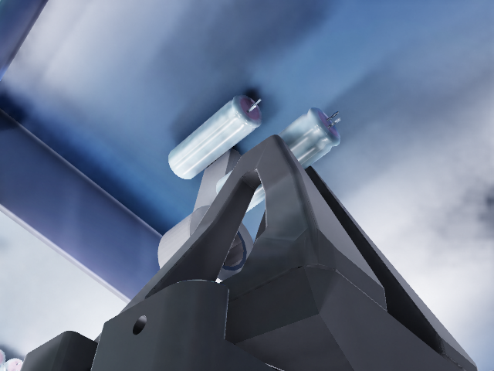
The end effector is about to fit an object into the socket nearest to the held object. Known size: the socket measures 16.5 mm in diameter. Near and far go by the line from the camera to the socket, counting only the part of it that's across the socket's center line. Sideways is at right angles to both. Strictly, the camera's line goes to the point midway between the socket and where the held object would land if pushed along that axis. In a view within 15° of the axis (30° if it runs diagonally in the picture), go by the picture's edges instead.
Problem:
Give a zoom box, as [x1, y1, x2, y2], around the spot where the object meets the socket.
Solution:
[150, 80, 400, 330]
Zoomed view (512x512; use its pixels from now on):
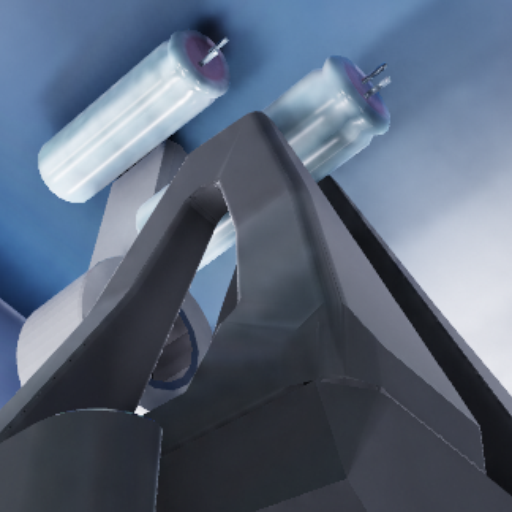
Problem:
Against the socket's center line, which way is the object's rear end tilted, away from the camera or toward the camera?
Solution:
away
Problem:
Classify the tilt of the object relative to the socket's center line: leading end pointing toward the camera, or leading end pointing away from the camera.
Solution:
toward
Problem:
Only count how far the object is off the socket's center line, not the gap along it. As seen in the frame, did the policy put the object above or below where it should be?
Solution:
Above
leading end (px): [162, 243]
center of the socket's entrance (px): [153, 334]
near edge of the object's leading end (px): [146, 253]
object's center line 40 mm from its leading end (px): [361, 90]
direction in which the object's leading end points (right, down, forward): [-0.73, 0.56, 0.39]
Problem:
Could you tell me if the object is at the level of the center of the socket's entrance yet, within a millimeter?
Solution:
no
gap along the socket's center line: 10.2 mm
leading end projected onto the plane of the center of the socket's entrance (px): [122, 272]
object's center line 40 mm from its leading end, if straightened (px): [348, 106]
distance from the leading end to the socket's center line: 11.2 mm
